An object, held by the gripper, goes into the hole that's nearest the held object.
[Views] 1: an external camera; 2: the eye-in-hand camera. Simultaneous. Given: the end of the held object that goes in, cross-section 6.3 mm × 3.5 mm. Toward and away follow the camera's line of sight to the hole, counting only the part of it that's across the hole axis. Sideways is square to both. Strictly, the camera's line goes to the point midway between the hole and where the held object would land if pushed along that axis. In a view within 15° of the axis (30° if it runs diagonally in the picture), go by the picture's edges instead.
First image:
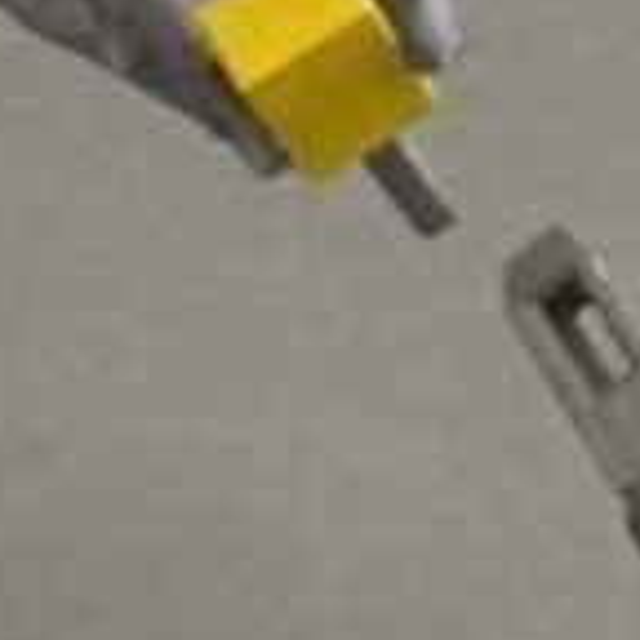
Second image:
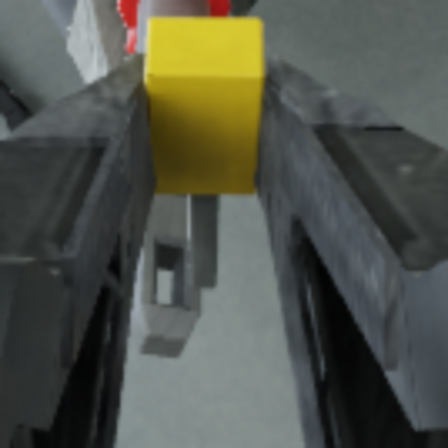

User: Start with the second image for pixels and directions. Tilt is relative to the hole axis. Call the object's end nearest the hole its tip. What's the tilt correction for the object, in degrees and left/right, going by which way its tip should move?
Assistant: 13.8° left

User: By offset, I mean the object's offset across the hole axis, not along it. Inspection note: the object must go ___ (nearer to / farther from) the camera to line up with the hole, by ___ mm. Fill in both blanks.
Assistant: Farther from, 8.5 mm

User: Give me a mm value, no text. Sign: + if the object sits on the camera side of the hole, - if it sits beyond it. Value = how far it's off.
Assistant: 8.5

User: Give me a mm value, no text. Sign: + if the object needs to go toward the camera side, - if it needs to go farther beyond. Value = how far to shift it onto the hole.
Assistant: -8.5

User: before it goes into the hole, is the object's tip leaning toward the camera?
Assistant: no

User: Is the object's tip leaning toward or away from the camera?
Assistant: It's leaning away from the camera.
